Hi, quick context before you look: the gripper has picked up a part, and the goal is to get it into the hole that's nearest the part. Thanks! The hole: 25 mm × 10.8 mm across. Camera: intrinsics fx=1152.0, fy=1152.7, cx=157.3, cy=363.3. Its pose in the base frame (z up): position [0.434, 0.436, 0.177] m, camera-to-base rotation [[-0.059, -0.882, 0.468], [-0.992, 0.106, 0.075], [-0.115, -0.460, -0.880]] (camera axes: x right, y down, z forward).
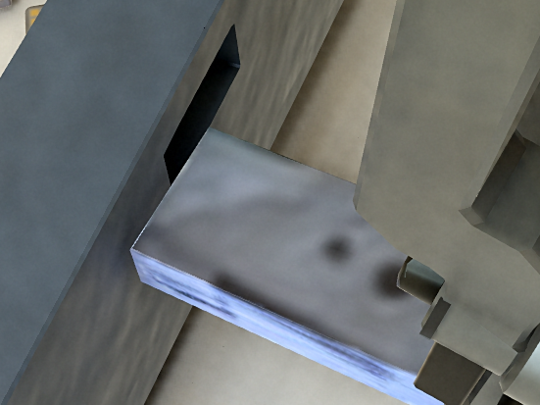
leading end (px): (173, 202)
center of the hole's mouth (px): (203, 108)
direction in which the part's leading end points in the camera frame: [-0.84, -0.39, 0.38]
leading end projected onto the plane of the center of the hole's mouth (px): (159, 197)
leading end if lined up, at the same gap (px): (217, 112)
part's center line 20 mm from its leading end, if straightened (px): (303, 245)

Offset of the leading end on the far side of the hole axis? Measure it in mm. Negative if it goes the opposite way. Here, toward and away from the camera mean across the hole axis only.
-6.9

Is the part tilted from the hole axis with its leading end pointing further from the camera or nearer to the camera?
further

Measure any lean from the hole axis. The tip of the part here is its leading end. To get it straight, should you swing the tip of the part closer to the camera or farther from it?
closer

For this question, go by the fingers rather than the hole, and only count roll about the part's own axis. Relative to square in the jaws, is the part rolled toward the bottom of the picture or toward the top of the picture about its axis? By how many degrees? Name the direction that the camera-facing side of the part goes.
1 deg up

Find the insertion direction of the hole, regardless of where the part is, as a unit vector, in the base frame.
[0.49, 0.87, 0.00]

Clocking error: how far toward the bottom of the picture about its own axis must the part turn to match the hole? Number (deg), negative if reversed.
2

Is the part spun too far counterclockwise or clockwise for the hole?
Clockwise

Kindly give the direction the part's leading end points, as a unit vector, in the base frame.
[0.57, 0.82, -0.06]

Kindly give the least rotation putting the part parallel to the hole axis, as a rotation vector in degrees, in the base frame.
[3, -2, 6]

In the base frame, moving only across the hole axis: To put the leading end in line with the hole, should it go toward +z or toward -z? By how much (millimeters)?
2.1 mm +z

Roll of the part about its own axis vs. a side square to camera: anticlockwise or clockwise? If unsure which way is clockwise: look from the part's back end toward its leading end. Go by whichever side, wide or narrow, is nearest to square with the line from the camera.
clockwise
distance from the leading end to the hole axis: 15.7 mm
